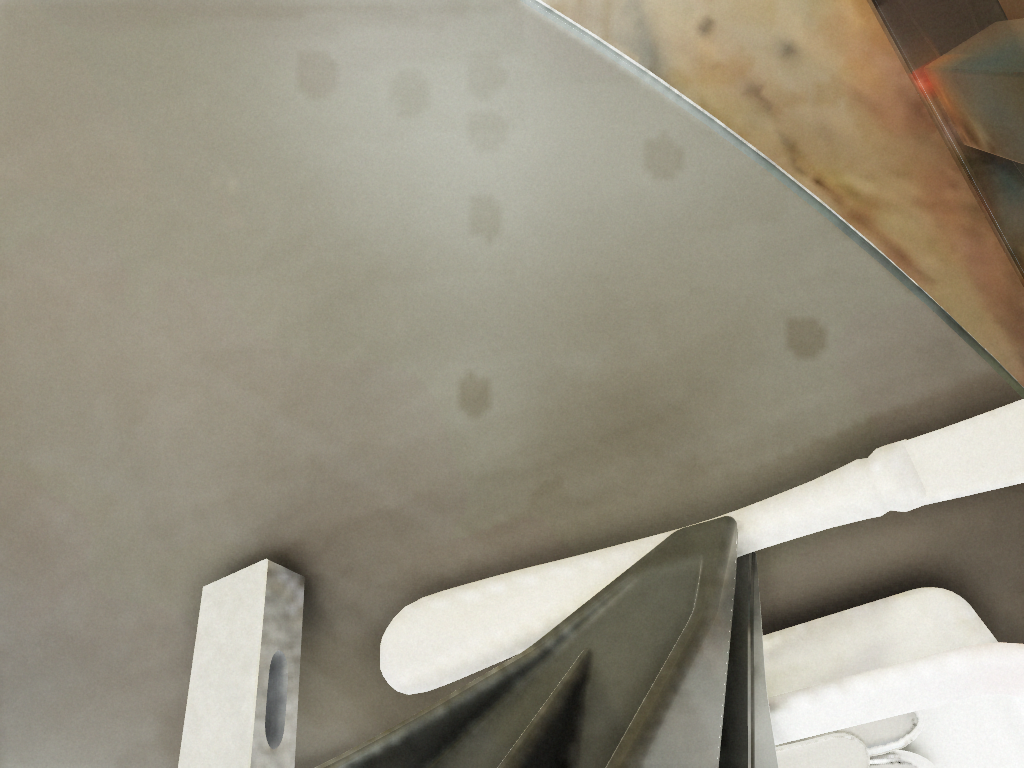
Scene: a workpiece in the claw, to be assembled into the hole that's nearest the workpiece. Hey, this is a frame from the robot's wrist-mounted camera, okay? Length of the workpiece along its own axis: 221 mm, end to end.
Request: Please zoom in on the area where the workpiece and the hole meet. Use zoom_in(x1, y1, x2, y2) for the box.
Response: zoom_in(180, 288, 660, 768)
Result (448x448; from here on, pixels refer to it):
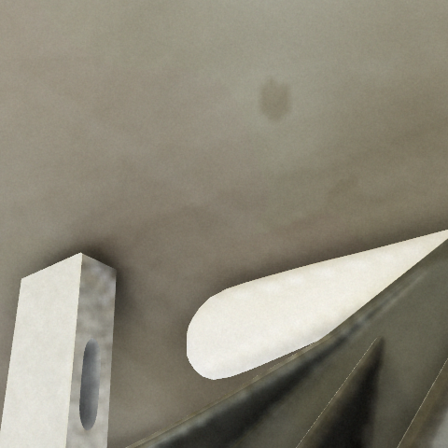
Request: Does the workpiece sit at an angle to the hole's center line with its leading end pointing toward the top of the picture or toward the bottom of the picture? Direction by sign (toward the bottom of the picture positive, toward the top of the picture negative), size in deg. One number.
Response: -0.3
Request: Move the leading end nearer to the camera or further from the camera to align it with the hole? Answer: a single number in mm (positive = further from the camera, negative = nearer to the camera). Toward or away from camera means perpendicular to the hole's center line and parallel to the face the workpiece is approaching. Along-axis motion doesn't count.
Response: -11
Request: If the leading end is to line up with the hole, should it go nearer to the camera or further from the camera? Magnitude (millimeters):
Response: 11 mm nearer
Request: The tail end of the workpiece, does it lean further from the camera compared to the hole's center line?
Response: no
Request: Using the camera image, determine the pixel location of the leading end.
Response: [188, 345]
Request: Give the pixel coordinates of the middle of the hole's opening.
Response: [90, 382]
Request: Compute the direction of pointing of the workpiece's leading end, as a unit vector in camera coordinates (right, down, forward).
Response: [-0.83, 0.40, 0.38]
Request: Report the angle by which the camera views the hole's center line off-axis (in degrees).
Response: 47.8
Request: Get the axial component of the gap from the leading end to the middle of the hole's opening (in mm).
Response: 22
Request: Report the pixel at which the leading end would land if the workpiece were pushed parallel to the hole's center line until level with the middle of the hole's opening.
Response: [119, 370]
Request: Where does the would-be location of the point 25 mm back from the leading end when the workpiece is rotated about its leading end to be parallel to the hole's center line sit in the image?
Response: [273, 314]
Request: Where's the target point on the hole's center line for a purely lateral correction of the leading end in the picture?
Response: [162, 356]
